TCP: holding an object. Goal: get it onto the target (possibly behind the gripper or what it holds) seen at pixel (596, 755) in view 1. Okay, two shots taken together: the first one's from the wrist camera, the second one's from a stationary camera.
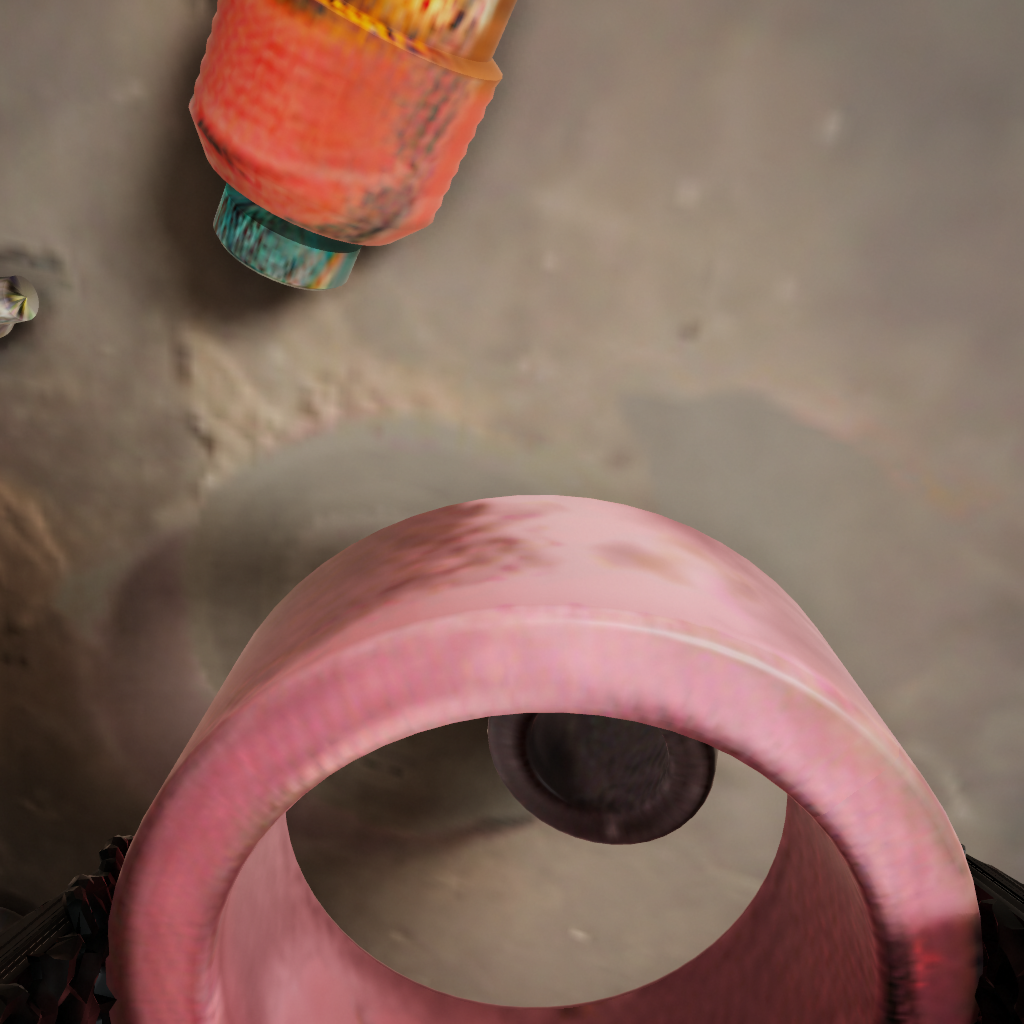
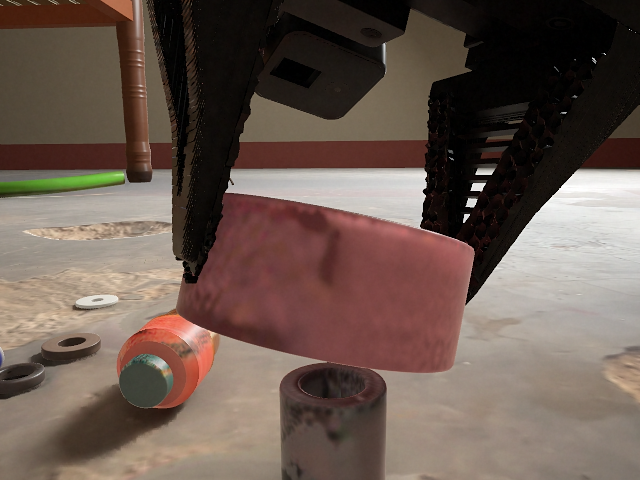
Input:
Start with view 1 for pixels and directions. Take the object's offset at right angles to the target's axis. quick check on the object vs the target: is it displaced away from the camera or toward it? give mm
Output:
toward the camera, 1.2 mm
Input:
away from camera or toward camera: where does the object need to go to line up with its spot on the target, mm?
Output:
away from camera, 1.2 mm
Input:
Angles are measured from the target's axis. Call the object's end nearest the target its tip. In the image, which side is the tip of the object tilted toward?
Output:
Left
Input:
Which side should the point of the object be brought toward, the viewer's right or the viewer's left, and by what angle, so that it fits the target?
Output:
The viewer's right, 14°
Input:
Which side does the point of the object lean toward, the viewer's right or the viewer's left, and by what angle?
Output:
The viewer's left, 14°
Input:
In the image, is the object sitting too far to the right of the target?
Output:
No
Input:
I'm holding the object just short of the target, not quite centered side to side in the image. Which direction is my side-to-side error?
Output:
Leftward.
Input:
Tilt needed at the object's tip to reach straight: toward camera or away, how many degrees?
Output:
Toward, 10°
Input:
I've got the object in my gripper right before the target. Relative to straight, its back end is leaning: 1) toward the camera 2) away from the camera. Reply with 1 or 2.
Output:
1
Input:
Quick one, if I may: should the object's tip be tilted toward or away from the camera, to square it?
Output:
Toward
